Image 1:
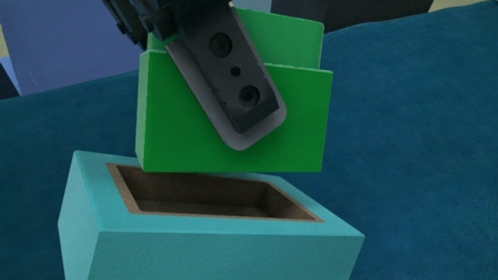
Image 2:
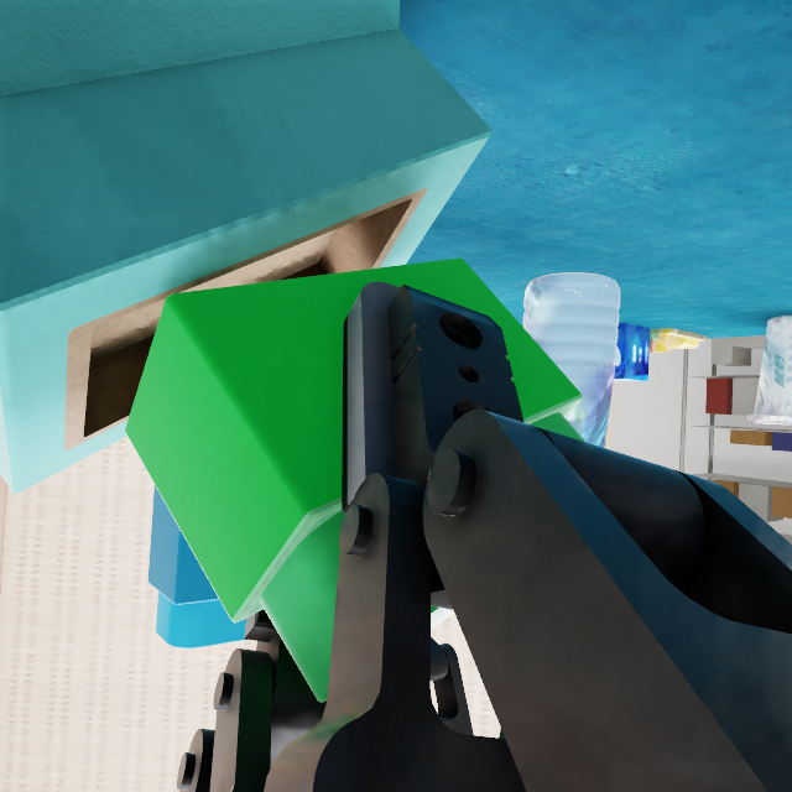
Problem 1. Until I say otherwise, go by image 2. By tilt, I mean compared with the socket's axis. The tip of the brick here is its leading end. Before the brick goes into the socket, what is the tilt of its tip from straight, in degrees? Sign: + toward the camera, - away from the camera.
-12°
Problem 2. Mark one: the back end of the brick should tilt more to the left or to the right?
right
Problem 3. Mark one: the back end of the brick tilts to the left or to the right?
left
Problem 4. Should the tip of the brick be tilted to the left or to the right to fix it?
The tip should be tilted to the left.
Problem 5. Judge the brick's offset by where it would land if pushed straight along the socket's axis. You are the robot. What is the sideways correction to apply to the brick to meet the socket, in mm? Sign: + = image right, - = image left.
-4.5 mm
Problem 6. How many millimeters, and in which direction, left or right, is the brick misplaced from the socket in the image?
4.5 mm, right
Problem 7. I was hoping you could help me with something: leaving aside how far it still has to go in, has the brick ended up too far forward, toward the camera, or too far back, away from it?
forward
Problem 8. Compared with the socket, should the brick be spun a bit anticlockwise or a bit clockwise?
anticlockwise
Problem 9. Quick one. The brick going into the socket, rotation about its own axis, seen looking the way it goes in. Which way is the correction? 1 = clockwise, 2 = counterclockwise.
2
